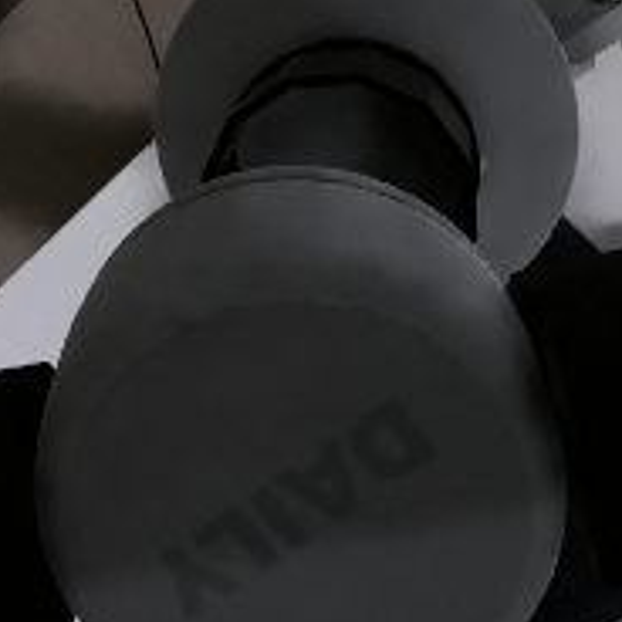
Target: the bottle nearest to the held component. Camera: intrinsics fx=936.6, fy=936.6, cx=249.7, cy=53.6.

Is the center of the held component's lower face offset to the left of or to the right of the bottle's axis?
right

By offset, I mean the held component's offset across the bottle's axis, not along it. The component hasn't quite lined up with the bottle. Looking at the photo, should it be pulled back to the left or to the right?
It should be pulled back to the left.

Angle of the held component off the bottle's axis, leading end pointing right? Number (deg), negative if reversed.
-8

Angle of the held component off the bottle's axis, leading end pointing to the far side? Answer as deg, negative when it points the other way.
5

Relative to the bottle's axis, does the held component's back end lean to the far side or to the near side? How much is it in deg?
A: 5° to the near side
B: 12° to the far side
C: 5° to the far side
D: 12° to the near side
A

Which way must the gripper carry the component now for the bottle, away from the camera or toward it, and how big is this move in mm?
Toward the camera, 3 mm.
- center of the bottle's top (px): (336, 207)
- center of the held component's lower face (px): (295, 380)
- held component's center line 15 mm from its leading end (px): (296, 485)
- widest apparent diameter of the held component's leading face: 452 px
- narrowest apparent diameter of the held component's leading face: 415 px
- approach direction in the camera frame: [0.19, -0.21, 0.96]
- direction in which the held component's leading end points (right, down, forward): [0.04, -0.17, 0.98]
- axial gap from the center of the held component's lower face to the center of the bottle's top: 34 mm
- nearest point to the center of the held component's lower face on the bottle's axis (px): (295, 347)
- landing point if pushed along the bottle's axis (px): (336, 231)
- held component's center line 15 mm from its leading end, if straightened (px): (265, 490)
